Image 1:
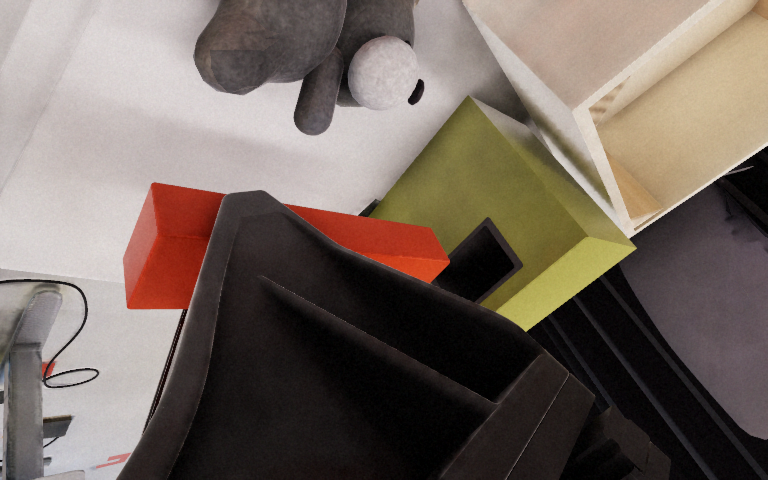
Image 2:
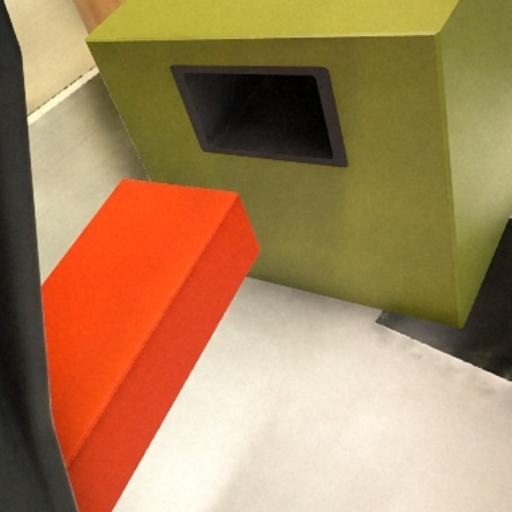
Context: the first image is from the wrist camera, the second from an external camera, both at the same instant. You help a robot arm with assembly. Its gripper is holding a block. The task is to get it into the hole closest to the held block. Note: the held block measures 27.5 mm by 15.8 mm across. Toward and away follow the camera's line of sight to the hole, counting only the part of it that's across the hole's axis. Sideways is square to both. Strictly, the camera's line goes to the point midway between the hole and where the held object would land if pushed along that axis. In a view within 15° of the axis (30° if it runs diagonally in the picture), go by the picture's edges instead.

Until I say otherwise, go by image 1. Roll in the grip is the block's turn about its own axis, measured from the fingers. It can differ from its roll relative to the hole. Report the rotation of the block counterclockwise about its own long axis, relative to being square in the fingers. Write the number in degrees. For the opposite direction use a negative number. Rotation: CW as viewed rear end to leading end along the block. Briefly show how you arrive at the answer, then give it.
Across its leading end, its midline runs from [408, 251] to [427, 286]
Square in the fingers, that would run from [407, 253] to [428, 284]
So it's rolled about 7° clockwise
=> -7

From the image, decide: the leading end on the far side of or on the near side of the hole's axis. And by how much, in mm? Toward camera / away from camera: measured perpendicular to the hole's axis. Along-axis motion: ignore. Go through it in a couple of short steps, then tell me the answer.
Image 1: leading end at [417, 268], hole at [471, 271]
Image 2: leading end at [190, 212], hole at [256, 115]
Let g be the gap along the axis, d the offset away from image 1's camera, and s the offset downward in image 1
s ≈ 0.4 mm
In image 1 it looks 18.8 mm out along the axis: 0.57 g + 0.82 d = 18.8
In image 2 it looks 22.5 mm out along the axis: 0.74 g - 0.04 d - 0.67 s = 22.5
Solving: g = 30.8 mm, d = 1.5 mm
=> 1.5 mm to the far side

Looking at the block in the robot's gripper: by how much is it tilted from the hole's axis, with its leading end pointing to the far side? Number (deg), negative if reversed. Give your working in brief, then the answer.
If it were straight, the block would be seen about 41° from end-on
It's seen about 45° from end-on
Its rear end leans 45 - 41 = 4° to the far side, so its leading end points to the near side
=> -4
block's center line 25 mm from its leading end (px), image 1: [363, 264]
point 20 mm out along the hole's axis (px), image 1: [440, 269]
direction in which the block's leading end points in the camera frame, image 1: [0.75, 0.09, 0.65]
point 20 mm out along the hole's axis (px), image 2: [211, 173]
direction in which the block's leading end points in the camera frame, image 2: [0.49, -0.73, 0.47]
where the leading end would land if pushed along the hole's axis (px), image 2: [263, 118]
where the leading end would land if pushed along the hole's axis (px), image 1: [468, 272]
